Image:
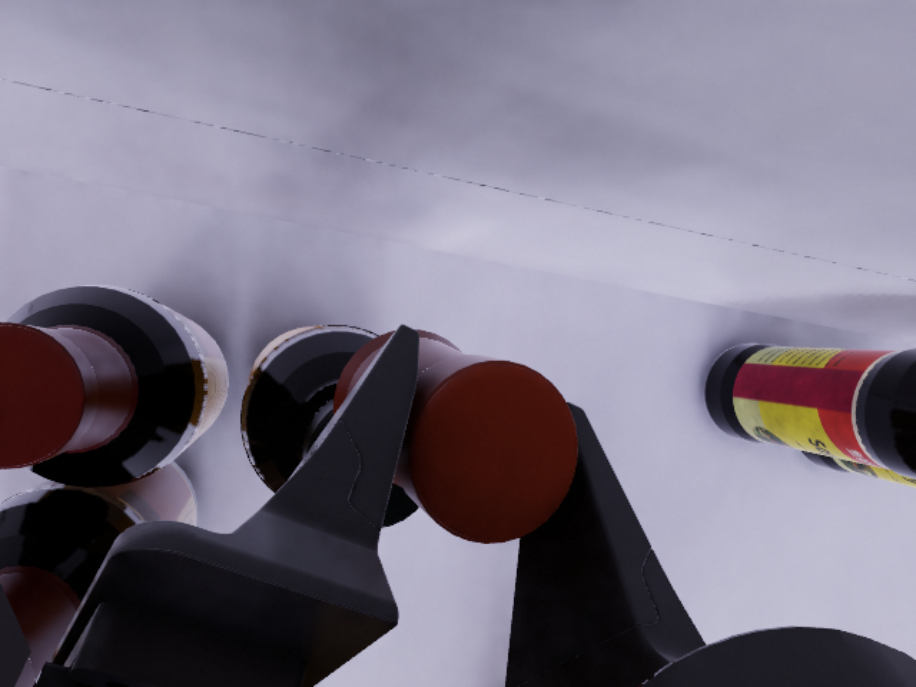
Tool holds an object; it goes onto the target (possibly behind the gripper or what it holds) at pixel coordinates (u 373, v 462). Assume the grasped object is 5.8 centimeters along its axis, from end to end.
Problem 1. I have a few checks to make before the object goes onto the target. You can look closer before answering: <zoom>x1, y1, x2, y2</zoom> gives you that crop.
<zoom>170, 260, 550, 640</zoom>
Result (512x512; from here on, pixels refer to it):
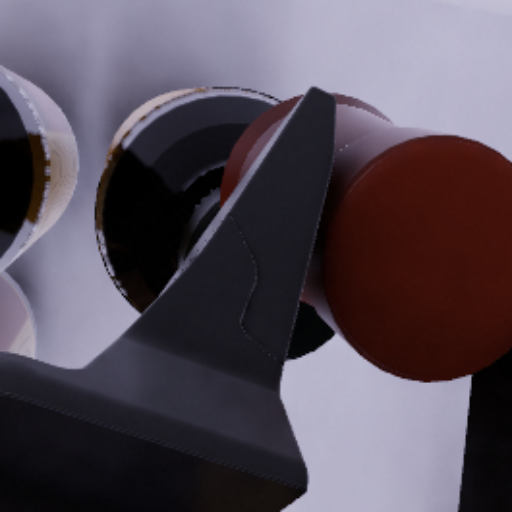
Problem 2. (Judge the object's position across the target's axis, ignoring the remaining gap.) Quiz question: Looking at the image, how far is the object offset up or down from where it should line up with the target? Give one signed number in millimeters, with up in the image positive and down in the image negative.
+13.9 mm
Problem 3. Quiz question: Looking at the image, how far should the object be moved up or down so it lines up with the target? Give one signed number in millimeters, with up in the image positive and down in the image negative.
-13.9 mm
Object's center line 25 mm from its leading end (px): (367, 218)
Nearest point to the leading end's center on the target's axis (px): (276, 276)
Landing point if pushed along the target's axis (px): (320, 196)
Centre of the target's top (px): (273, 273)
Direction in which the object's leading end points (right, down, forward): [-0.34, -0.05, 0.94]
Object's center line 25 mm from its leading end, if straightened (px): (354, 211)
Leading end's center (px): (324, 198)
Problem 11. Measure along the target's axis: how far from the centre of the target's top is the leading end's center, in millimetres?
Unclear from nearly end-on: probably 0 to 15 mm. A look from the side would settle it.
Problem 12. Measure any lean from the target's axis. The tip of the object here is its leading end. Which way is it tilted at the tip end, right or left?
left
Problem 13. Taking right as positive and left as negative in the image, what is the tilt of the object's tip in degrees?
-5°
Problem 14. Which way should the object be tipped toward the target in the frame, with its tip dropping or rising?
dropping
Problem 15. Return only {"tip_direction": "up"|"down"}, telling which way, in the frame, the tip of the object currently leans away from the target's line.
{"tip_direction": "up"}
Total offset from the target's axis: 16.5 mm
